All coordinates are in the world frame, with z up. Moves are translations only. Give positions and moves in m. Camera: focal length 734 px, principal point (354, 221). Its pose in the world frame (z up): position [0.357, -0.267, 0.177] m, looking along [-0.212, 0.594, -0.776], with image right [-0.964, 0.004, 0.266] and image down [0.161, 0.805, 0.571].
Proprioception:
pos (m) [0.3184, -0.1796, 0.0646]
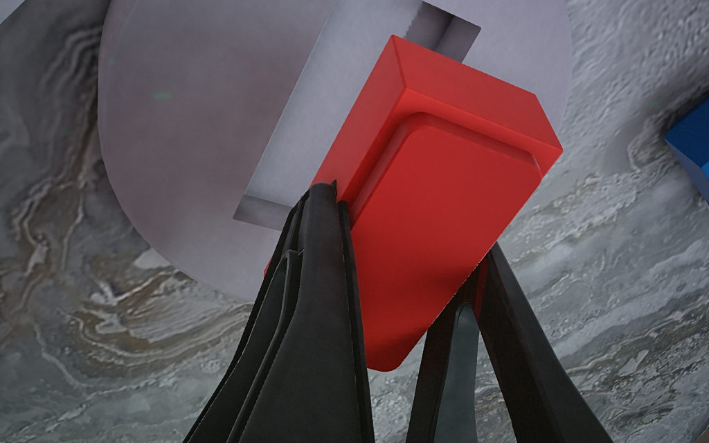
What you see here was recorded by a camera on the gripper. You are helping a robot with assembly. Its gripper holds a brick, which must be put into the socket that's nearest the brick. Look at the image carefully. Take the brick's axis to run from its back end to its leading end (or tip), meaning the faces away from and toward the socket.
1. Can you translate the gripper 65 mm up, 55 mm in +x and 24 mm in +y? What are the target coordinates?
[0.3734, -0.1556, 0.1296]
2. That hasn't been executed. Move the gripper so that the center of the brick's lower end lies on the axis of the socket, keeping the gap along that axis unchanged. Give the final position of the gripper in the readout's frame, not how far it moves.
[0.3178, -0.1780, 0.0646]
